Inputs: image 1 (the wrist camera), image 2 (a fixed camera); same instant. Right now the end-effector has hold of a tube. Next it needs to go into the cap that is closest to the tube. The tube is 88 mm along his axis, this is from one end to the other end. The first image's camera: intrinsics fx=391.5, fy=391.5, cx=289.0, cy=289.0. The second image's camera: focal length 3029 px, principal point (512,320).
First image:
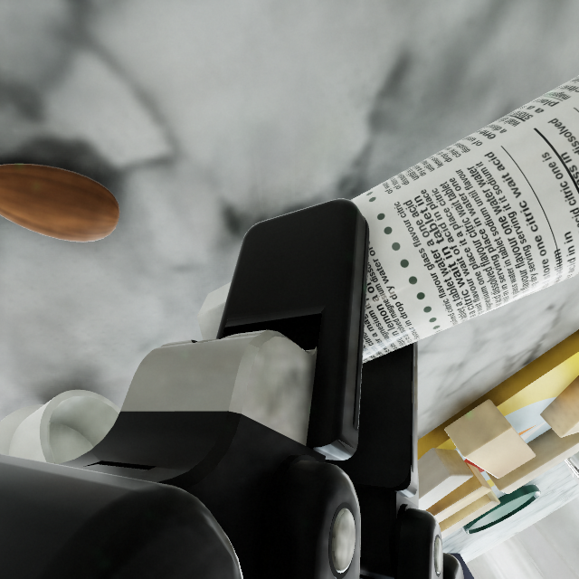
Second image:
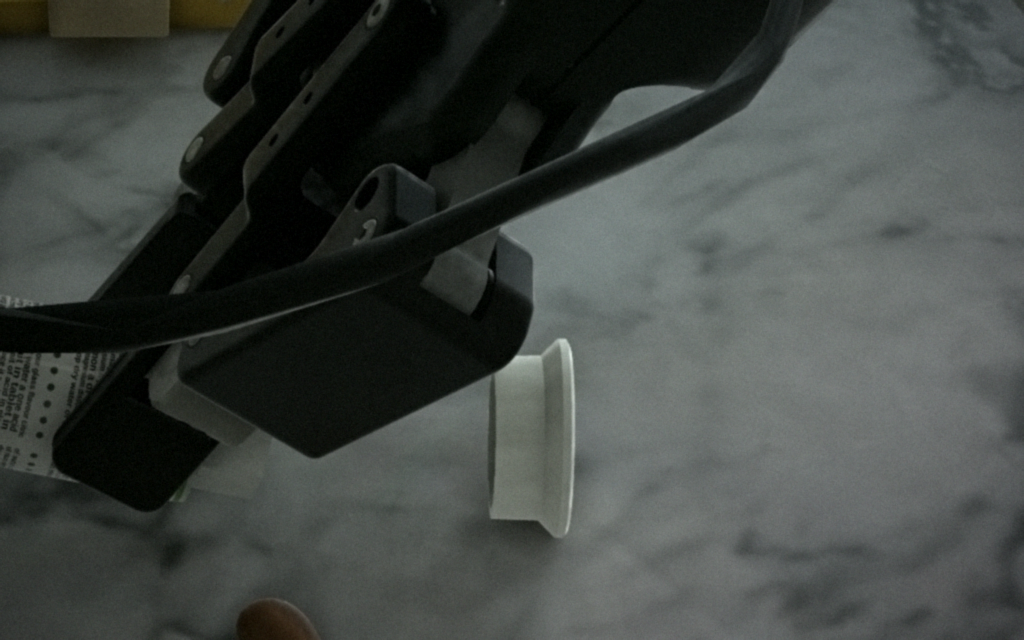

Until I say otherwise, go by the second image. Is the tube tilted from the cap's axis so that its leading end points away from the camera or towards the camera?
Away
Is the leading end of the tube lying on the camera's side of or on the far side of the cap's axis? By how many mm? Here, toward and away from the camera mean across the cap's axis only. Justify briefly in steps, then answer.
The second image: leading end at (264,432), cap at (491,437)
The first image: leading end at (232,344), cap at (98,443)
Let g be the gap along the axis, d the offset away from the second image's camera, and s the offset downward in the second image
s ≈ -0.3 mm
In the second image it looks 39.6 mm out along the axis: 1.0 g + 0.05 d = 39.6
In the first image it looks 30.2 mm out along the axis: 0.78 g + 0.62 d + 0.04 s = 30.2
Solving: g = 39.7 mm, d = -1.2 mm
So: 1.2 mm to the camera's side
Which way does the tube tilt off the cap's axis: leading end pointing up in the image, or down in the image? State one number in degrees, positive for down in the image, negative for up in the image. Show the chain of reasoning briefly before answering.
Leading end at (264,432)
30 mm back along its center line: (95,397)
If it were straight, that would be at (91,430)
The difference has a component of 32.3 px up in the image
At about 5.78 px/mm, that's 32.3 / 5.78 = 5.6 mm
Its rear end leans asin(5.6 / 30) = 11° that way, so its leading end points down in the image
So: +11
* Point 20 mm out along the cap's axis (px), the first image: (164,393)
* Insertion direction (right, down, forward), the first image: [-0.80, 0.60, 0.11]
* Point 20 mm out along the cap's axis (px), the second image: (378,435)
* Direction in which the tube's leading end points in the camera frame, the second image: [0.96, 0.21, 0.21]
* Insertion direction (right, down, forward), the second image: [1.00, 0.02, 0.06]
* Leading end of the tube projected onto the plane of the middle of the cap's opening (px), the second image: (492,435)
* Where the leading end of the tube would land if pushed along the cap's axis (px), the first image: (94,447)
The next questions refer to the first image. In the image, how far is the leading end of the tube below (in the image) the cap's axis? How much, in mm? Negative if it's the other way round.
+0.2
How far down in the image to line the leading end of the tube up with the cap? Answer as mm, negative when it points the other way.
-0.2
